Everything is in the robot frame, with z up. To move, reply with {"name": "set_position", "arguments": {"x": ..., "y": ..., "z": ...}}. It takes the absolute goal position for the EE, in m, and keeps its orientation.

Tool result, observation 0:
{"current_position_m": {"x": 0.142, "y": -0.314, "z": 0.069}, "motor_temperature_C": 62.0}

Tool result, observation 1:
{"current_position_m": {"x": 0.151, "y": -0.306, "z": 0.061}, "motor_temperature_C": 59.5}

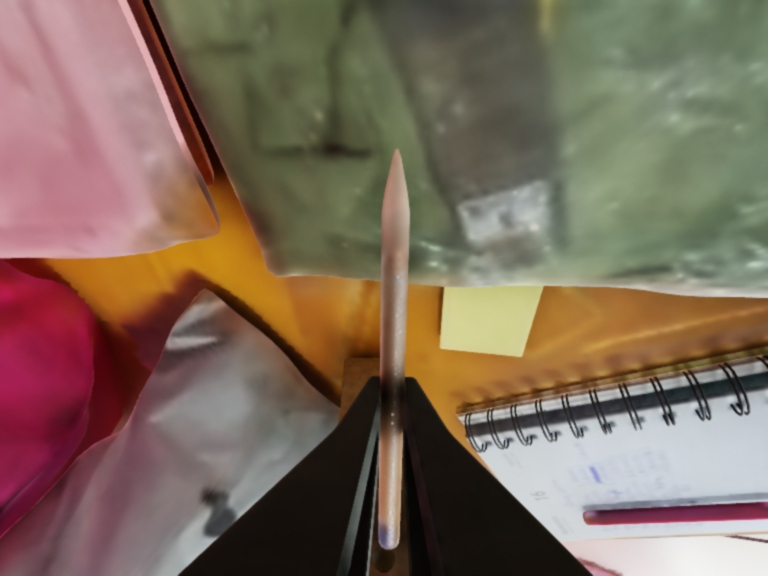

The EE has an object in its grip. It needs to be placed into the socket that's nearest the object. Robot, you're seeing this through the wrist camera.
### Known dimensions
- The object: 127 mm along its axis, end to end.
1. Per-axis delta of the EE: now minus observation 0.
{"x": 0.009, "y": 0.008, "z": -0.008}
